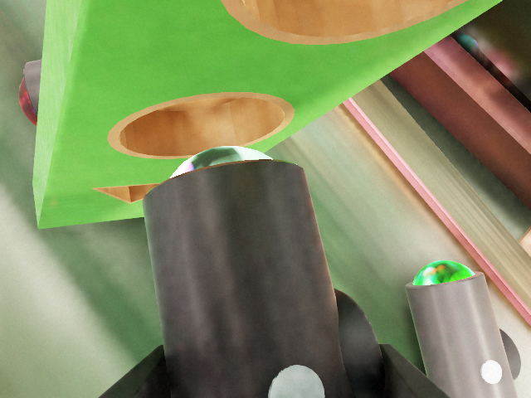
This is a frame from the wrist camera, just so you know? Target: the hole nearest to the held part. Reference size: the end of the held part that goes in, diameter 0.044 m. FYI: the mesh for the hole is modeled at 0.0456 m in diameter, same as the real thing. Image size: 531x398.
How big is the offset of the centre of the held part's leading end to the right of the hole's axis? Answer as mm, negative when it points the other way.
2.6

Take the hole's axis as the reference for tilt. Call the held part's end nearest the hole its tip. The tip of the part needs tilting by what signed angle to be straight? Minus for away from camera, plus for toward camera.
+5°

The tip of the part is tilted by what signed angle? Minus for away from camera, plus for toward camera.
-5°

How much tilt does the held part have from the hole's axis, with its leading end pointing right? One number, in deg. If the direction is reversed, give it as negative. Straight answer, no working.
-1
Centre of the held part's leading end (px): (218, 152)
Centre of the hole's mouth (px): (204, 131)
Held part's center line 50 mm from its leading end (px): (254, 338)
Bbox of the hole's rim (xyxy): [119, 97, 284, 156]
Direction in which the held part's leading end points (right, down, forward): [-0.21, -0.95, 0.22]
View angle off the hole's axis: 72°
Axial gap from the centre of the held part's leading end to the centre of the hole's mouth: 6.6 mm
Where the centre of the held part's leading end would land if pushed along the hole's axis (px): (213, 129)
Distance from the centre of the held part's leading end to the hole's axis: 2.6 mm
